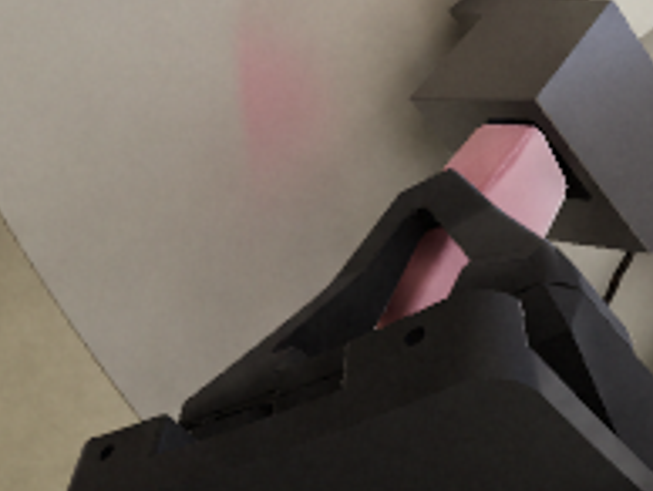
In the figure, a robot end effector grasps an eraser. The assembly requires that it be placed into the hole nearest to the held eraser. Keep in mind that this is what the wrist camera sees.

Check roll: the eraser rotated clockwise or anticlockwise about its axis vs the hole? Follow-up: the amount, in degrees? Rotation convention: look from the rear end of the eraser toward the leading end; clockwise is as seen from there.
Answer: Clockwise, 10 deg
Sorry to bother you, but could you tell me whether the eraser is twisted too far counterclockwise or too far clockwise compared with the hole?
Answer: Clockwise
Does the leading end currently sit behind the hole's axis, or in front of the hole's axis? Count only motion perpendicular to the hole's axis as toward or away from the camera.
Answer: In front
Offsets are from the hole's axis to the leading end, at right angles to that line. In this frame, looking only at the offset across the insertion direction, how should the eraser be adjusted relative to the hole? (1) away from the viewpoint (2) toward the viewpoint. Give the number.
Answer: 1
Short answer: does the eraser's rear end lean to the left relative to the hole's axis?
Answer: No
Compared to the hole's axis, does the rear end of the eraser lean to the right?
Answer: Yes
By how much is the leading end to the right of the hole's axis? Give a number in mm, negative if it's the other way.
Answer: -3.5
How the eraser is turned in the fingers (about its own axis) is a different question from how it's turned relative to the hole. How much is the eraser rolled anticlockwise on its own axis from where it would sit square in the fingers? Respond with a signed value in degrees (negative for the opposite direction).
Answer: -10
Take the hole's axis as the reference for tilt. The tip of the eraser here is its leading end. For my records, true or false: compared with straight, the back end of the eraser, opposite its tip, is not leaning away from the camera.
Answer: True
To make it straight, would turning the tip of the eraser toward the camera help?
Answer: Yes
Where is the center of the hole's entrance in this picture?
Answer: [539, 160]
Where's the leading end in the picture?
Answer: [528, 150]
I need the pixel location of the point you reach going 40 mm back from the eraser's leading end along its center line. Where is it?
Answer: [443, 282]
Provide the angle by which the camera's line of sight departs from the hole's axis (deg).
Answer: 64 deg
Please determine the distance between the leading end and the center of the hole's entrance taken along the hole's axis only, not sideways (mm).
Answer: 3.7 mm
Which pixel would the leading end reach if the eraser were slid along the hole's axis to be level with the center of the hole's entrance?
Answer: [536, 140]
